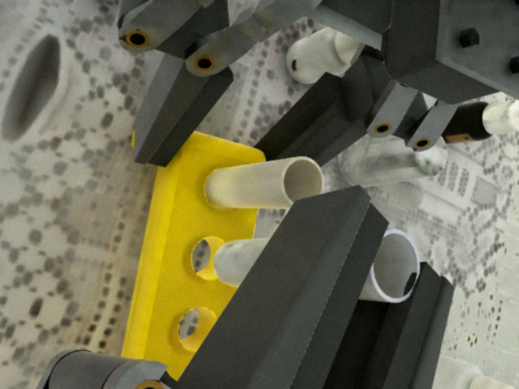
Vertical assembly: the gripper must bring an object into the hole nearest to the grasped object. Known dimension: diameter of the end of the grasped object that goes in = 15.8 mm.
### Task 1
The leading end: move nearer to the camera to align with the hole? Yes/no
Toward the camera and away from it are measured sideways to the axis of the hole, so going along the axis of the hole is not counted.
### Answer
no
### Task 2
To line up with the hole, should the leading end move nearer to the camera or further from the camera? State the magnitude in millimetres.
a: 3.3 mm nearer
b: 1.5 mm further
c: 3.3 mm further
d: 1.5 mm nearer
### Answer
c
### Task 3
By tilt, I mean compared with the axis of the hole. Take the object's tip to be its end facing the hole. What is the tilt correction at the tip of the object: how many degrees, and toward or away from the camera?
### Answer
3° away from the camera
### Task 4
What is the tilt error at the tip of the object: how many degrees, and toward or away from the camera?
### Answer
3° toward the camera
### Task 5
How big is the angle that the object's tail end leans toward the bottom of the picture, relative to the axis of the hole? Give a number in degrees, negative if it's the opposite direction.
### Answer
-6
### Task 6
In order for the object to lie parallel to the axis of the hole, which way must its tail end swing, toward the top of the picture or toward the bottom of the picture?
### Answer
down
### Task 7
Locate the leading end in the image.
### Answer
(227,263)
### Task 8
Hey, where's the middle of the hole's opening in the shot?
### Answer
(211,258)
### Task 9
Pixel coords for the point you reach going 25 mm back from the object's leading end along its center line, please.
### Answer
(268,263)
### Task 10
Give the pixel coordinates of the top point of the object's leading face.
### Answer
(230,244)
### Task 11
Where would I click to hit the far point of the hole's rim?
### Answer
(229,262)
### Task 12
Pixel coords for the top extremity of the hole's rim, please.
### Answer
(216,237)
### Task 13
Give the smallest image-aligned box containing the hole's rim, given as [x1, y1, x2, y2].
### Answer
[192, 237, 230, 278]
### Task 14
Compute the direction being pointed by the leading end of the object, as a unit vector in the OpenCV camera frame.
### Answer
[-0.56, 0.10, 0.82]
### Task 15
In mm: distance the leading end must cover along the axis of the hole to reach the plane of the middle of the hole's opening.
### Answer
20.2 mm
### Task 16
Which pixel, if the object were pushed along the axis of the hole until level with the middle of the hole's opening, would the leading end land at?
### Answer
(203,257)
